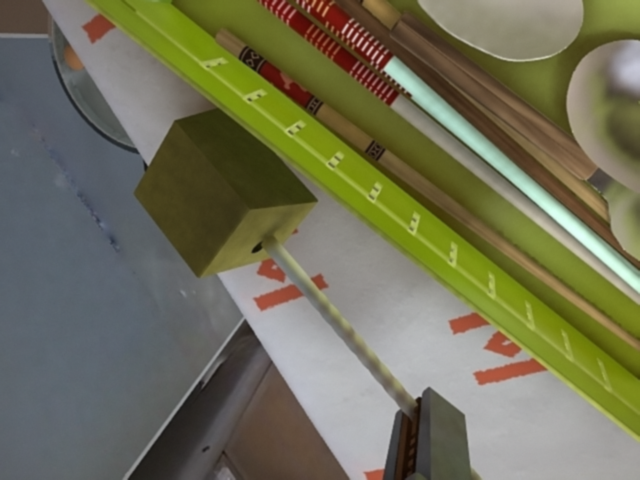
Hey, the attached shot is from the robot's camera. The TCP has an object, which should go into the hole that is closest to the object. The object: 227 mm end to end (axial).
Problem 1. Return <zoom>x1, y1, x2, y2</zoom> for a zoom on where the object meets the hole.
<zoom>220, 180, 320, 280</zoom>
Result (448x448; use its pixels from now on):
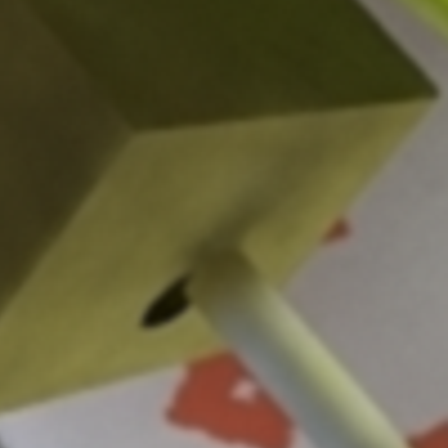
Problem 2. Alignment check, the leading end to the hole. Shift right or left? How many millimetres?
4 mm left
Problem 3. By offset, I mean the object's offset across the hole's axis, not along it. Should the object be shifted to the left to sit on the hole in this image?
Yes
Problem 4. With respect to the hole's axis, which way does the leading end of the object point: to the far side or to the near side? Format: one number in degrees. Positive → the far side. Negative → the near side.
-0.4
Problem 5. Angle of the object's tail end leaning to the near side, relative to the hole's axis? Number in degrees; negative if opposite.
-0.4
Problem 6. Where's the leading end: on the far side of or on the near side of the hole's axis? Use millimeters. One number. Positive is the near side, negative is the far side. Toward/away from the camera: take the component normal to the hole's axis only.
5
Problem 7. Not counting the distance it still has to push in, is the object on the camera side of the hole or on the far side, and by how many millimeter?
On the camera side, 5 mm.
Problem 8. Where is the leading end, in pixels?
(208, 267)
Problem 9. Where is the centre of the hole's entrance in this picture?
(175, 300)
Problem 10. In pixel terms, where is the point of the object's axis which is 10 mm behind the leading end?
(282, 353)
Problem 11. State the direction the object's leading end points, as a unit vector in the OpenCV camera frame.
[-0.64, -0.72, 0.25]
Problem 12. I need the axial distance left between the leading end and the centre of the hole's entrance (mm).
1
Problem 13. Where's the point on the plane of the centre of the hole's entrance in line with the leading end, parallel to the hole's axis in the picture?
(198, 255)
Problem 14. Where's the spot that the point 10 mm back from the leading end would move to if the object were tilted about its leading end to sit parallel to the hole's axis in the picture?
(281, 353)
